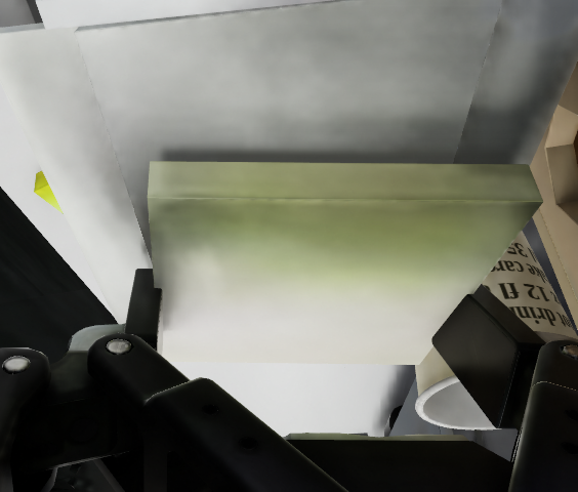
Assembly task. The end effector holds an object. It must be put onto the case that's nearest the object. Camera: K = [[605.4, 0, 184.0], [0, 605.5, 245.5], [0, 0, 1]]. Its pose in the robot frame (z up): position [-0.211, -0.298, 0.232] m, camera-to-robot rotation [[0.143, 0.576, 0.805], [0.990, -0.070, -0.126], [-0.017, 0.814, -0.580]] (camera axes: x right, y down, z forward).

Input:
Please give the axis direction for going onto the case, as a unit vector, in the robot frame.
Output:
[0.00, 0.00, -1.00]
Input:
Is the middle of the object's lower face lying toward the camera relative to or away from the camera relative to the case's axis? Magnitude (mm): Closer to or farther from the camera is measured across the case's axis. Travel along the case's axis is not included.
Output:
Away, 17.1 mm
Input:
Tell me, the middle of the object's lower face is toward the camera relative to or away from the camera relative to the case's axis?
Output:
Away
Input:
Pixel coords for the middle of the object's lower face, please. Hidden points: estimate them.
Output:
(307, 265)
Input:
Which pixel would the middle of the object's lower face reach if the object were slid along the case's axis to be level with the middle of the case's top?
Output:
(305, 250)
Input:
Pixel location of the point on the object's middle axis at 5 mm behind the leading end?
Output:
(309, 281)
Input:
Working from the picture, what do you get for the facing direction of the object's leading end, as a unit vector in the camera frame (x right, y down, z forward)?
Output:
[0.02, -0.82, 0.58]
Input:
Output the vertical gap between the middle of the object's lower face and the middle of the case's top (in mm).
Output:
4.8 mm
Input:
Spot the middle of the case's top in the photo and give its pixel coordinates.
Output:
(297, 210)
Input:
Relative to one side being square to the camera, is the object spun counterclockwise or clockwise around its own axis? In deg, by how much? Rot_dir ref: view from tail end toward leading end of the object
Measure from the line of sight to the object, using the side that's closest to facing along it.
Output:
Clockwise, 13 degrees
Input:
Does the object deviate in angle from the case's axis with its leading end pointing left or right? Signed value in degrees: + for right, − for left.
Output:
0
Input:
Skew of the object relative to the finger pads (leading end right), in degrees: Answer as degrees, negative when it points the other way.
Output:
0
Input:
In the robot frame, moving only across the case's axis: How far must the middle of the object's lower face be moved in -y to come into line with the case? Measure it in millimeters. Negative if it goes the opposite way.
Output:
2.2
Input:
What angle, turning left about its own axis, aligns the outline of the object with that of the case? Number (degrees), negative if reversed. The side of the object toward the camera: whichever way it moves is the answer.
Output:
8
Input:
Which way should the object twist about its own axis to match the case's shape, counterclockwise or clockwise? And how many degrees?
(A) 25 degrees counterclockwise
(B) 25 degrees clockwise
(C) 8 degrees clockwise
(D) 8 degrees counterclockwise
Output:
D
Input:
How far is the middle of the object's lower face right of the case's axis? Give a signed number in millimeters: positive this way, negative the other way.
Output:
0.8
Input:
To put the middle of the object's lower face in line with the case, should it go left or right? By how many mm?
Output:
Left, 0.8 mm
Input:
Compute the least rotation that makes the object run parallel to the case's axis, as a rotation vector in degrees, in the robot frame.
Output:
[0, 0, 0]
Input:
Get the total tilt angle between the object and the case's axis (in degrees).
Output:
0 degrees
